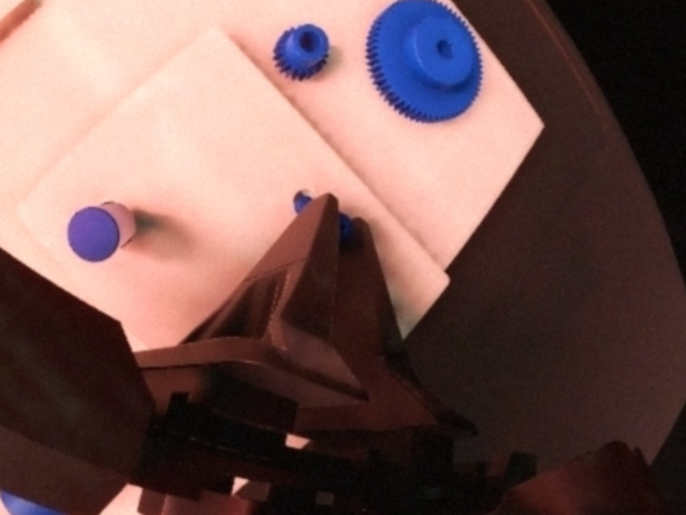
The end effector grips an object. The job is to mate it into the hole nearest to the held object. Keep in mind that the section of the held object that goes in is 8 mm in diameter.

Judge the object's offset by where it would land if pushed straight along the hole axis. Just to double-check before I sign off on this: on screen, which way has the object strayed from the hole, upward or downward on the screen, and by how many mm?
Downward, 2 mm
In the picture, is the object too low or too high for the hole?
It's too low in the picture.
